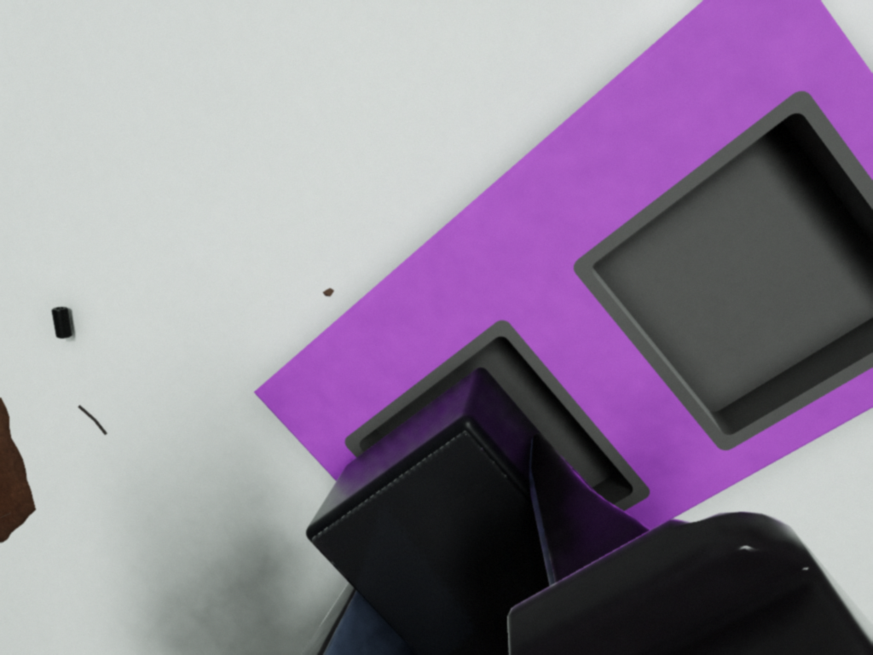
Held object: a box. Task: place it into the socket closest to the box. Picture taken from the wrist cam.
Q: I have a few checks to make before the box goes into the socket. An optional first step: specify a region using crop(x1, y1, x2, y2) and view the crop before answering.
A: crop(230, 115, 770, 655)
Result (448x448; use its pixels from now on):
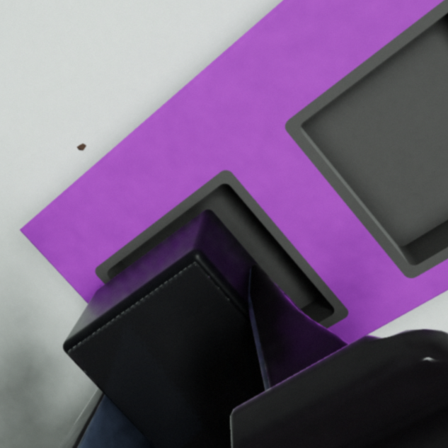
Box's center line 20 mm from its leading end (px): (193, 349)
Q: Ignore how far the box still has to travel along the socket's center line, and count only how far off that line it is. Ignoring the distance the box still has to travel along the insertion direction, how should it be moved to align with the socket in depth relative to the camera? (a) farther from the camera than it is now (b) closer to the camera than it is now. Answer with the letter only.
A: b
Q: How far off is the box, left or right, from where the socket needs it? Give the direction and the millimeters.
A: 3.5 mm left
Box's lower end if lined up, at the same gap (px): (215, 296)
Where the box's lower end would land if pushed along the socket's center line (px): (202, 303)
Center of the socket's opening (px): (216, 291)
